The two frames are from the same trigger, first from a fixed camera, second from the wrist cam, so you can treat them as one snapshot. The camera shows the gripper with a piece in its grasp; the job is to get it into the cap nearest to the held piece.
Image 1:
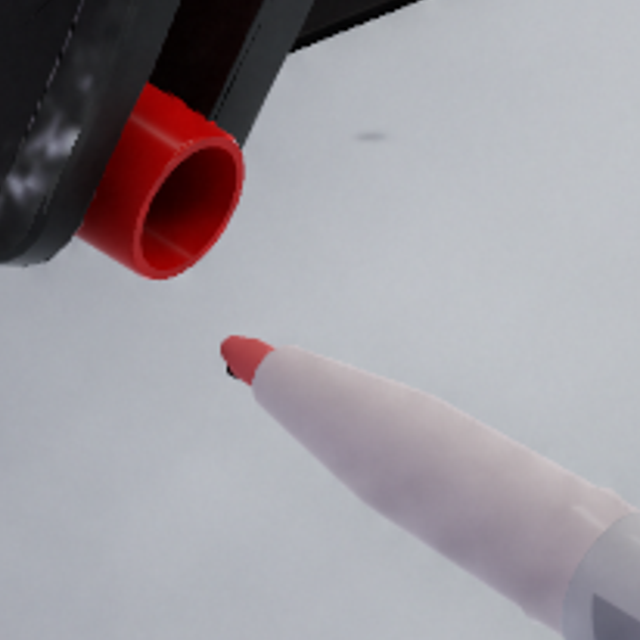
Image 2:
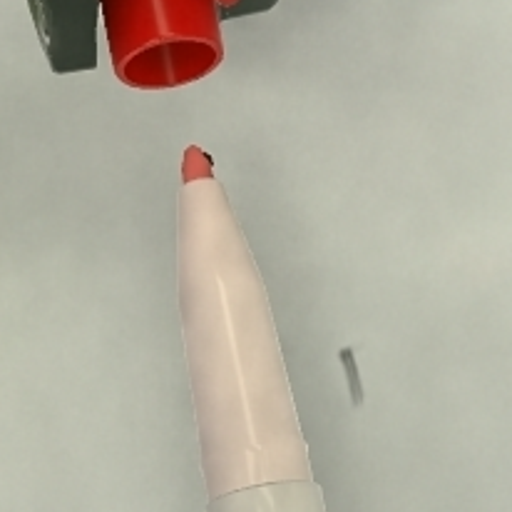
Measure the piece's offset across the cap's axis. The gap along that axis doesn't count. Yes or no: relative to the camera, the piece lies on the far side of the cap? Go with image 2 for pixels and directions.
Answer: Yes

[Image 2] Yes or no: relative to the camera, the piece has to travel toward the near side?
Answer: Yes
